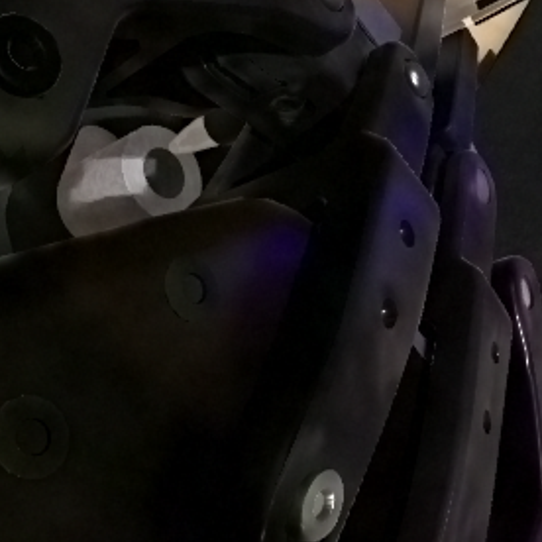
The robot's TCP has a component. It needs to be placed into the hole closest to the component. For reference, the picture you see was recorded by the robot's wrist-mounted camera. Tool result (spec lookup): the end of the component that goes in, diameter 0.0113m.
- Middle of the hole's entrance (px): [164, 172]
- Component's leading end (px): [173, 148]
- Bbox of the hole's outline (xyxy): [143, 147, 184, 198]
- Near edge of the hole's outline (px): [146, 181]
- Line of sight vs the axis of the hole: 44°
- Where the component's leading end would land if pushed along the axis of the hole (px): [123, 172]
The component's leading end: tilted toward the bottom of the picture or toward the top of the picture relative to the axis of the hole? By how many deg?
0°
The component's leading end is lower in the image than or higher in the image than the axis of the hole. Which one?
Higher
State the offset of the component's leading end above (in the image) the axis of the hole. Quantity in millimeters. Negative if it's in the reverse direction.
5.4
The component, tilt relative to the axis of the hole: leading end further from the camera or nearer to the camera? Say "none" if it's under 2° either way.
none
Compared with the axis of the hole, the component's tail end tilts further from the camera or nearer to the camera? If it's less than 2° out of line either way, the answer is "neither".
neither
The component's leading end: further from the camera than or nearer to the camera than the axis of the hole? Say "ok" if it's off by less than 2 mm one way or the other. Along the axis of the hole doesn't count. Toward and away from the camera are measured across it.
Nearer
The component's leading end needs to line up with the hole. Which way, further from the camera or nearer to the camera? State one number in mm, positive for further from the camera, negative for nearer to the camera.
15.1
